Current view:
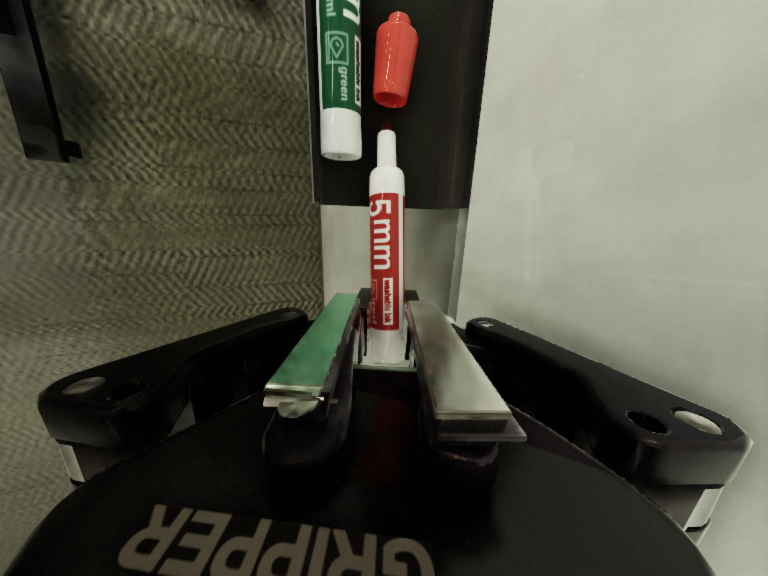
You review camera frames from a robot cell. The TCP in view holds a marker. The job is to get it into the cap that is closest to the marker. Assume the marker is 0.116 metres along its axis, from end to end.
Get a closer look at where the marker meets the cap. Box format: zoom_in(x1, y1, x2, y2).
zoom_in(320, 70, 450, 200)
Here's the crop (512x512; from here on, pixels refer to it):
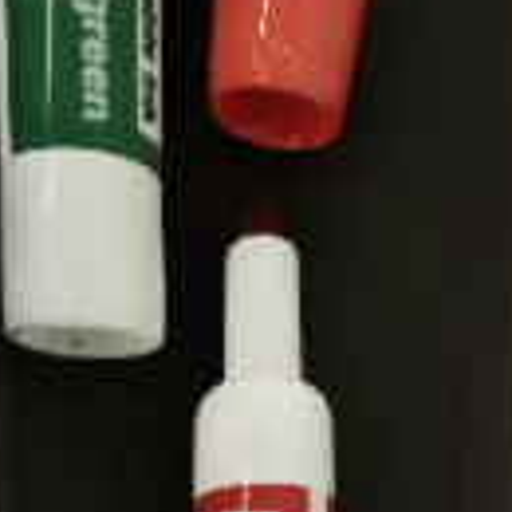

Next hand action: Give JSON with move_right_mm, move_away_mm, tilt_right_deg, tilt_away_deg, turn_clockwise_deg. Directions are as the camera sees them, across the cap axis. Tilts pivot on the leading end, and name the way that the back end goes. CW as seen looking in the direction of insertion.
{"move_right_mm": 0.2, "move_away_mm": -4.9, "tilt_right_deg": -8, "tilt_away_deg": 10, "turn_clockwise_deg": 0}
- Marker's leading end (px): (261, 209)
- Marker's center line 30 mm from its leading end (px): (263, 461)
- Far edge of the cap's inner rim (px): (271, 146)
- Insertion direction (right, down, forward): [0.13, -0.96, -0.25]
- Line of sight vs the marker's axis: 61.7 deg
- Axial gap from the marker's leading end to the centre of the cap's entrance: 7.5 mm
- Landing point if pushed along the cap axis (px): (270, 138)
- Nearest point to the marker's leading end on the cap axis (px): (265, 193)
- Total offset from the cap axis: 4.9 mm
